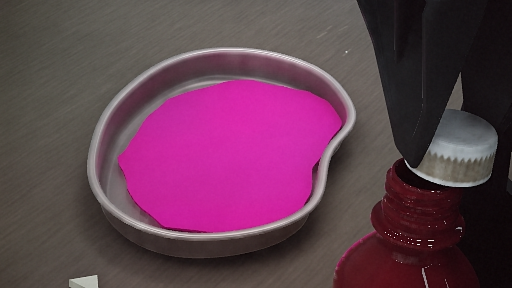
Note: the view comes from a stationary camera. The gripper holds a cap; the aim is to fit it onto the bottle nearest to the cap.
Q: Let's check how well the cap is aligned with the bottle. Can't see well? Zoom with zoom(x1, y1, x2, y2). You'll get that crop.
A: zoom(342, 70, 512, 240)
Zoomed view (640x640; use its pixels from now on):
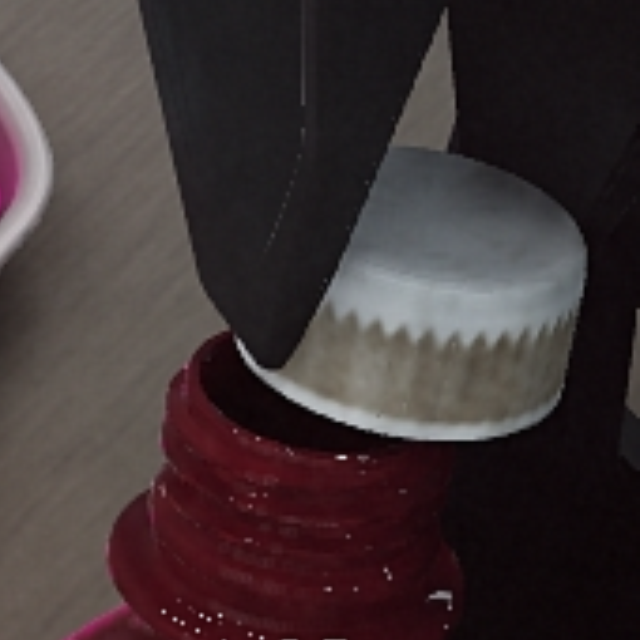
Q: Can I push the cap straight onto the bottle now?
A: Not yet. Tilt the cap's tail end 3° to the near side, pivoting on its bottom. Shift the cap 7 mm left and 2 mm to the near side. Then slide it straight on.
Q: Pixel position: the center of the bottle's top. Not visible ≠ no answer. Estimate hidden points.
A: (317, 387)
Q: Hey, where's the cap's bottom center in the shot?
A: (397, 358)
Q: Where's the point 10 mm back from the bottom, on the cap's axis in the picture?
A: (417, 263)
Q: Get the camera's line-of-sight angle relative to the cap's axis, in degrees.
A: 63
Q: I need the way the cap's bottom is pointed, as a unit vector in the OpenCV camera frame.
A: [-0.12, 0.88, 0.47]
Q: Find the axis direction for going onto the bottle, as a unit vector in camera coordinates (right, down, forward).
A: [-0.08, 0.85, 0.52]
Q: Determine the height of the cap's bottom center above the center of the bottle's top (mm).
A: 3
